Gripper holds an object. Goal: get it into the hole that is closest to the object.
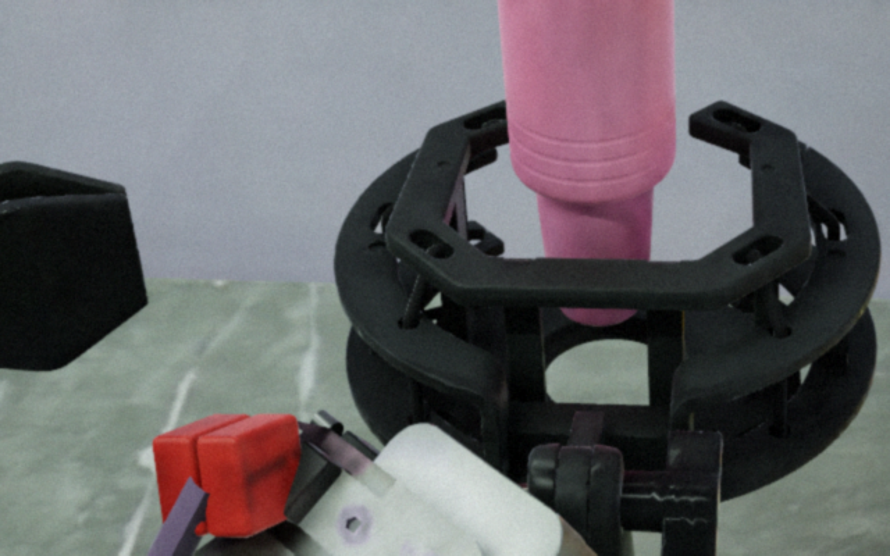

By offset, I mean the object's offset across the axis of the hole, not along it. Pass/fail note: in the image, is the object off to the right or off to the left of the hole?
Off to the left
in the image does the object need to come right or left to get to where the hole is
right
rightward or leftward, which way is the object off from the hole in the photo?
leftward
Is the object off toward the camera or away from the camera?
away from the camera
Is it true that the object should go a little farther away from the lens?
No
